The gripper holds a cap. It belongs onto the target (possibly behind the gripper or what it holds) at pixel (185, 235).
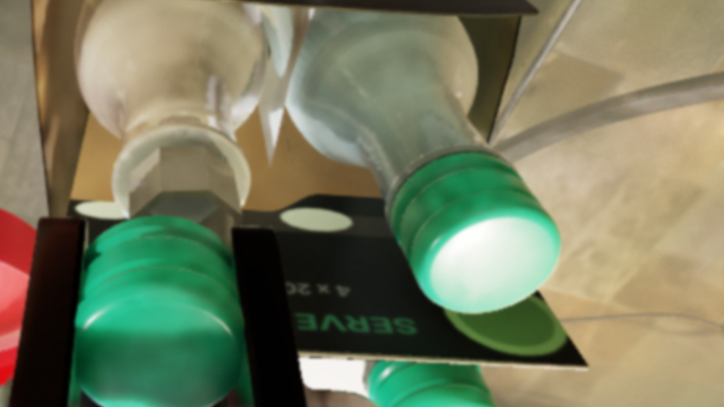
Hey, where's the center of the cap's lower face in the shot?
[157, 280]
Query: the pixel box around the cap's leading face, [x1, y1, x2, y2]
[76, 214, 238, 340]
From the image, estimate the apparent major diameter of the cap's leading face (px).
163
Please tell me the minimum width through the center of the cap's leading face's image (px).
127
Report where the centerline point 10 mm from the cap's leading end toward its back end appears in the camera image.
[158, 327]
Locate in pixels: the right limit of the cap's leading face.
[239, 276]
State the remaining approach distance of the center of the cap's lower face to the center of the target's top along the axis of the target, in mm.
10.2 mm
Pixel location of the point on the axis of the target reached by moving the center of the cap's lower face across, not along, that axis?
[188, 278]
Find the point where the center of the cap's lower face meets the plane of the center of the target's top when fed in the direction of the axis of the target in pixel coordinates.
[156, 237]
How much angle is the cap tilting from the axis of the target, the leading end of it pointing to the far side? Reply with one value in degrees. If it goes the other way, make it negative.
3
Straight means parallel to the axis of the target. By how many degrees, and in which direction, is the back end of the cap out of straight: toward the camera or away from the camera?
3°, toward the camera
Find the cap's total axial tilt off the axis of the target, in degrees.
3
